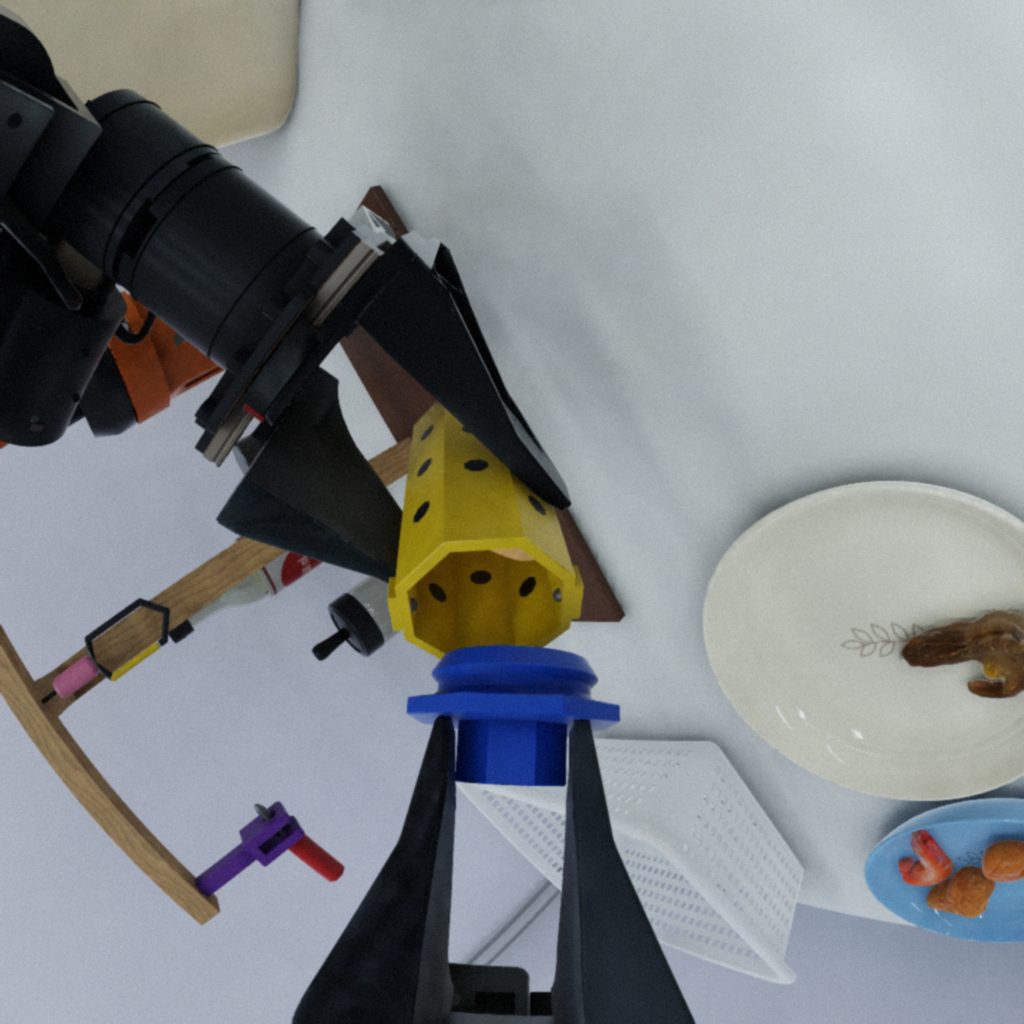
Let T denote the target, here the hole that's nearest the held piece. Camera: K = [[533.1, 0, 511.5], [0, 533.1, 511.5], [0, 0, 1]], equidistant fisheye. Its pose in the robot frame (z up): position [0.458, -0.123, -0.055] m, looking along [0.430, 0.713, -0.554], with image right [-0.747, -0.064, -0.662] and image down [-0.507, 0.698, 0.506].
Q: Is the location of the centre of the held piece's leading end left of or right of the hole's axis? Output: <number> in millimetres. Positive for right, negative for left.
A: 5.4
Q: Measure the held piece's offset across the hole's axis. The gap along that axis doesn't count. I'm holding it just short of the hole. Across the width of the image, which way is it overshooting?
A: To the right.
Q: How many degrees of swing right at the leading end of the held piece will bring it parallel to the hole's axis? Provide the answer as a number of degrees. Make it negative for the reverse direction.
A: -10
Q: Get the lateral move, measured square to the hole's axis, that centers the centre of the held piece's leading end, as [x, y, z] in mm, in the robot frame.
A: [3.6, 0.3, 4.0]
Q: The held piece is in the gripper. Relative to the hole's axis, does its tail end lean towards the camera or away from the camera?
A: away
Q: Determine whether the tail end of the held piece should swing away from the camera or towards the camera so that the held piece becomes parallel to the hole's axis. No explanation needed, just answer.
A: towards
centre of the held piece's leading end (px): (515, 662)
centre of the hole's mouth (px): (487, 610)
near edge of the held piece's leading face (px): (507, 644)
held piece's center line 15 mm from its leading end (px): (512, 725)
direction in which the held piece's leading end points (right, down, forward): [0.04, -0.88, 0.48]
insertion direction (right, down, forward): [-0.11, -0.55, 0.83]
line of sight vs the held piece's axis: 78°
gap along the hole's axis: 18.7 mm
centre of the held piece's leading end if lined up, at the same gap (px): (492, 664)
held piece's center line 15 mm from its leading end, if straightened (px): (523, 713)
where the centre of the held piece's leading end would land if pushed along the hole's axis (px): (507, 608)
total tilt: 29°
